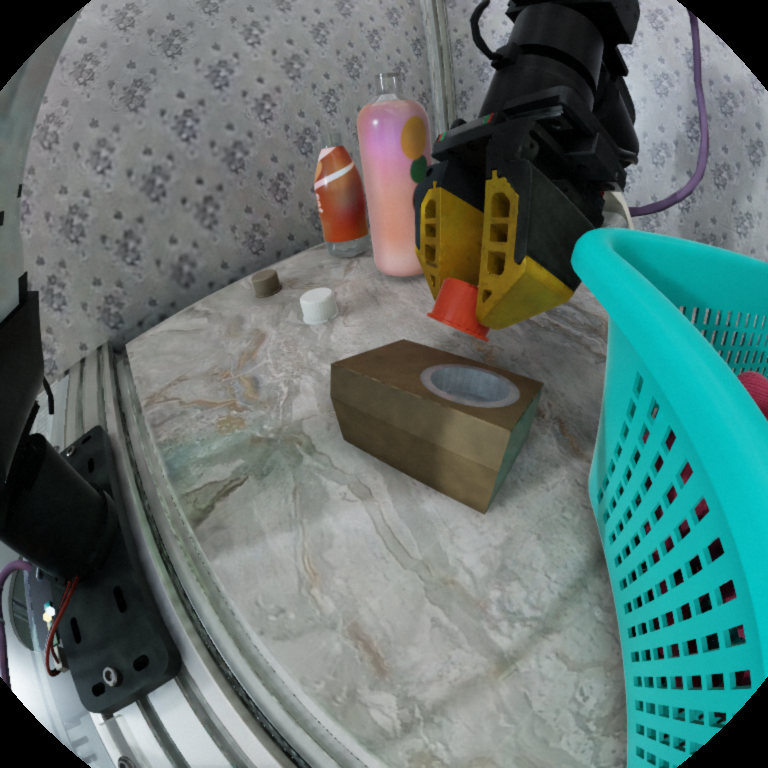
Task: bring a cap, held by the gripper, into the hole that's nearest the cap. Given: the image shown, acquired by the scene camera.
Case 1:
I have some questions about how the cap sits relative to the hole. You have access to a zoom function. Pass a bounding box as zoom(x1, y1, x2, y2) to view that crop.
zoom(340, 260, 510, 430)
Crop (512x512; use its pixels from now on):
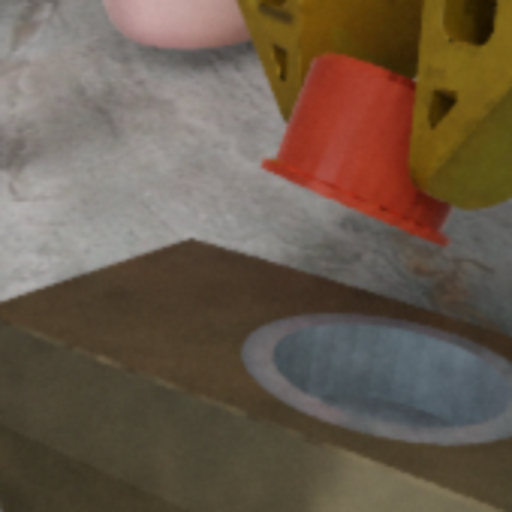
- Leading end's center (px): [354, 206]
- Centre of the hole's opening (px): [393, 370]
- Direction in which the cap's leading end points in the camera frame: [-0.36, 0.90, 0.26]
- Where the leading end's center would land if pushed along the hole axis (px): [339, 306]
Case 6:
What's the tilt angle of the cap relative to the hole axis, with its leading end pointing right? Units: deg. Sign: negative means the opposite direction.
-13.8
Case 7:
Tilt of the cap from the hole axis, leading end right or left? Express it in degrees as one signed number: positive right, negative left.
-13.8
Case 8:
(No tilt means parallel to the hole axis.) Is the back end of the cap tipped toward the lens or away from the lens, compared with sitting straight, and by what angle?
Away from the lens, 12.4°
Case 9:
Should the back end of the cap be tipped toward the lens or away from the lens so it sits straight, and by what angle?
Toward the lens, 12.4°
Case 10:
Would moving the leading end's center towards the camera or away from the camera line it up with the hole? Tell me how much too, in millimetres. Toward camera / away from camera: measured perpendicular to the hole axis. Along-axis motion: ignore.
Towards, 23.0 mm
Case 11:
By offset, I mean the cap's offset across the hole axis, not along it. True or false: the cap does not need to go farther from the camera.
True
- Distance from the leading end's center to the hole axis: 25.1 mm
